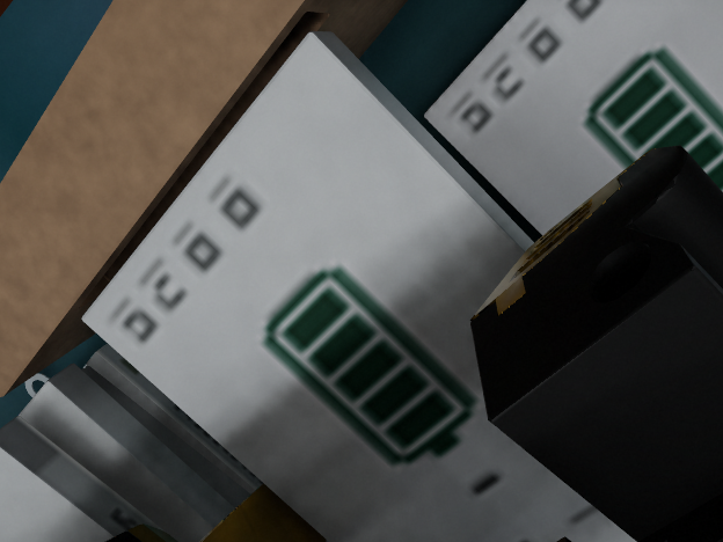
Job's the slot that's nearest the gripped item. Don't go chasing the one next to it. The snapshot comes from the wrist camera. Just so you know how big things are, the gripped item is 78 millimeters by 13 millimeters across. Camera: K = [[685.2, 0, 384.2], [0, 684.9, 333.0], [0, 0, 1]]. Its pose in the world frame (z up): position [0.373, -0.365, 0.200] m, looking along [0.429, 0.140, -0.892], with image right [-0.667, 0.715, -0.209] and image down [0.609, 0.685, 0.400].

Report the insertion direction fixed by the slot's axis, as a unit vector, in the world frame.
[0.00, -1.00, 0.00]

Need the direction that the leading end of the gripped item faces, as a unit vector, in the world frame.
[-0.01, -1.00, 0.00]

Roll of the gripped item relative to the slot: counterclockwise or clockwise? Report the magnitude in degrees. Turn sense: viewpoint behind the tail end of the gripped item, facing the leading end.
0°

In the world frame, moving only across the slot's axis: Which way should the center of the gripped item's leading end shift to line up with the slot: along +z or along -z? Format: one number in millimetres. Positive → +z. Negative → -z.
-5

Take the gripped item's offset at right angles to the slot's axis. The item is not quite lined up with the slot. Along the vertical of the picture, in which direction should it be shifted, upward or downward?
Upward

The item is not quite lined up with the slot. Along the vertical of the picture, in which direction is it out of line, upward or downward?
Downward

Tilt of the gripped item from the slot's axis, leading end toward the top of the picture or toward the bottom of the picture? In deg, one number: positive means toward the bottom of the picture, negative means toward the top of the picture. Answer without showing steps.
0

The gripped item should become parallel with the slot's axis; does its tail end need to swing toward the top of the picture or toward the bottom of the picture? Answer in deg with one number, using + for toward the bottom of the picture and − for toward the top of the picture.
0

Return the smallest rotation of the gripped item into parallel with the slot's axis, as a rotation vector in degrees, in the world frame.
[0, 0, 0]

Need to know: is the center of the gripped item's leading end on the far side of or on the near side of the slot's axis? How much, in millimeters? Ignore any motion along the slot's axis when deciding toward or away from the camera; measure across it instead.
4 mm to the near side

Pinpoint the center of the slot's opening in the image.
(195, 172)

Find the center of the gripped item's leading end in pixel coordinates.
(195, 185)

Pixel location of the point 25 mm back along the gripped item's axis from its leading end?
(287, 273)

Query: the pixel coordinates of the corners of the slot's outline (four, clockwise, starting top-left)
(306, 11), (331, 13), (116, 286), (77, 309)

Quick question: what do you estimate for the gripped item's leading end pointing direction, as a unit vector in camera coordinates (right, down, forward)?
[-0.71, -0.69, -0.14]

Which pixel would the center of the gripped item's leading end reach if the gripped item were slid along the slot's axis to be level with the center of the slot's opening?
(185, 175)

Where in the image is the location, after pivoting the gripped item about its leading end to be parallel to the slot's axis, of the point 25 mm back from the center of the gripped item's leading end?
(288, 273)
